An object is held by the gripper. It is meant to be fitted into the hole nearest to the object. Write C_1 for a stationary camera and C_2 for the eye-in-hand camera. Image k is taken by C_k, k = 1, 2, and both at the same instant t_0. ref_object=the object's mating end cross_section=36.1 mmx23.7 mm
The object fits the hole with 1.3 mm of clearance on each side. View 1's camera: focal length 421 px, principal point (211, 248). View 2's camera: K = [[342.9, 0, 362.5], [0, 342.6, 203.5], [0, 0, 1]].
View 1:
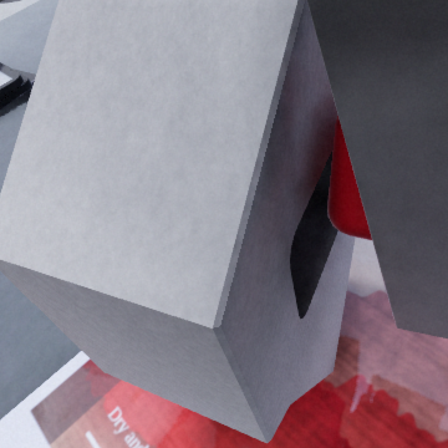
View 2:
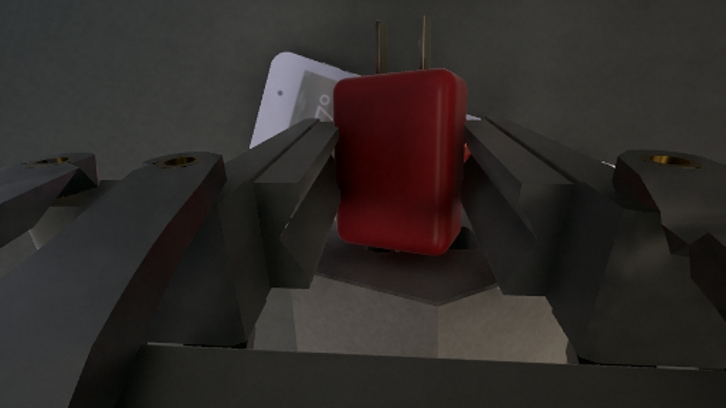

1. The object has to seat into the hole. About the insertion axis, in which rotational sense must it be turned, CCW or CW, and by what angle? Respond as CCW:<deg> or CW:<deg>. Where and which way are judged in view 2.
CCW:24
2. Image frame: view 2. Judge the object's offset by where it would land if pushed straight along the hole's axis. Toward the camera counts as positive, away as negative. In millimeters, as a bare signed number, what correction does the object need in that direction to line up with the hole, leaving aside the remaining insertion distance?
-14
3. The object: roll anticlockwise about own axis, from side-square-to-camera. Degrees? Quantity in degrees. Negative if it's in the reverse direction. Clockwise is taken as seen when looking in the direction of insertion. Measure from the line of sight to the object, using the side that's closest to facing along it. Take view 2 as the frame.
-22
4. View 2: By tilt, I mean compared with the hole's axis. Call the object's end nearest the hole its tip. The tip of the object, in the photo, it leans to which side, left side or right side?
left
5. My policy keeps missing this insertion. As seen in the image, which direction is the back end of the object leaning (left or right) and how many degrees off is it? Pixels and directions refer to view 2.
Right, 2 degrees
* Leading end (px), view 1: (353, 145)
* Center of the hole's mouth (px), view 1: (325, 219)
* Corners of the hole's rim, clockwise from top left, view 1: (350, 109), (349, 200), (300, 329), (287, 249)
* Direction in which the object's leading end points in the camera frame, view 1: [-0.86, -0.22, 0.46]
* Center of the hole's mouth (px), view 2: (419, 237)
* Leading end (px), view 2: (398, 241)
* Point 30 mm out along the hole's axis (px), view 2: (417, 151)
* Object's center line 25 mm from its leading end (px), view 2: (398, 161)
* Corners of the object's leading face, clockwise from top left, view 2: (335, 244), (366, 226), (459, 238), (442, 260)
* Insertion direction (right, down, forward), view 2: [0.06, 0.97, 0.22]
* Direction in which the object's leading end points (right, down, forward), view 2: [0.03, 0.98, 0.22]
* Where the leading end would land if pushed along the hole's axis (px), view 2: (398, 251)
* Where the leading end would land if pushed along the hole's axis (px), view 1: (334, 143)
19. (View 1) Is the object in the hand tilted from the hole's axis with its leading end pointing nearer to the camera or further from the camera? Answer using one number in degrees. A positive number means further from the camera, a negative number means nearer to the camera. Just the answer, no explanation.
1
